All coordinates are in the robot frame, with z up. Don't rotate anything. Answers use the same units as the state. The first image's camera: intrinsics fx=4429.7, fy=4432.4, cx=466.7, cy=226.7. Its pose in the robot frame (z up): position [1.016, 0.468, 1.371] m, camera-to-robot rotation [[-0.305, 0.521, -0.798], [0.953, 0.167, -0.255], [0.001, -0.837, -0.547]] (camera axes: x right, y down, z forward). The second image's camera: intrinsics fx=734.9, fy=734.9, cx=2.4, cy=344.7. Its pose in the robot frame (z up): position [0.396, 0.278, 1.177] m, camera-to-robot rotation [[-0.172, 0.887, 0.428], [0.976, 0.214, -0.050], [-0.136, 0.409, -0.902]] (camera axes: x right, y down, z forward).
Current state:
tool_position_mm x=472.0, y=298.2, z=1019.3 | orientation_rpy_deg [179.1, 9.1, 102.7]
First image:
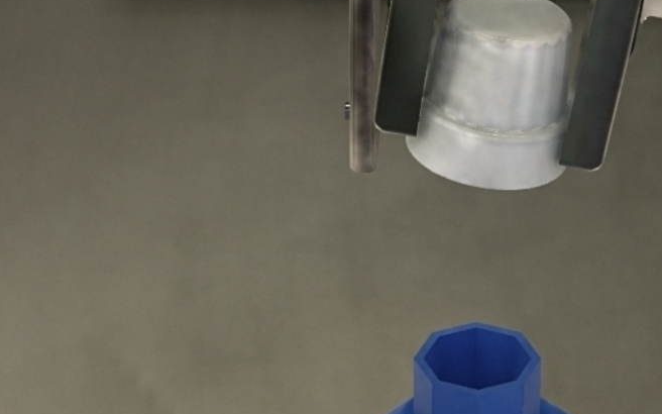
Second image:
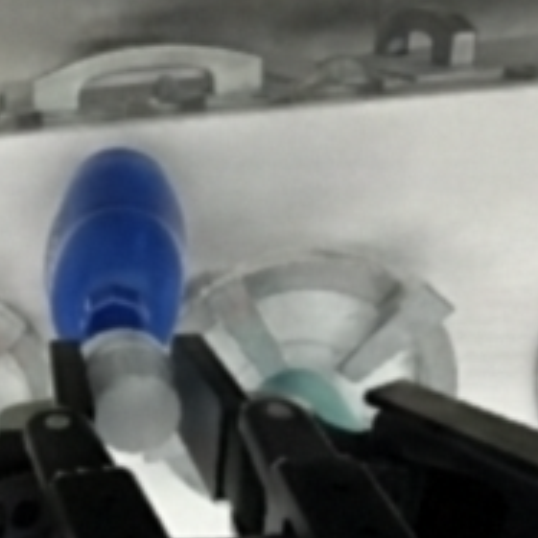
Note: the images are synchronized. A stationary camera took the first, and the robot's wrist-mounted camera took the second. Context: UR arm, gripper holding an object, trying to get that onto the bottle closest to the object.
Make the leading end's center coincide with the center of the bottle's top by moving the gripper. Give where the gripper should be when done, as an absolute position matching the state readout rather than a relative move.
x=474.9, y=297.7, z=983.4

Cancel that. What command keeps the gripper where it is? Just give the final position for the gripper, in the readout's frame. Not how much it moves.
x=472.0, y=298.2, z=1019.3
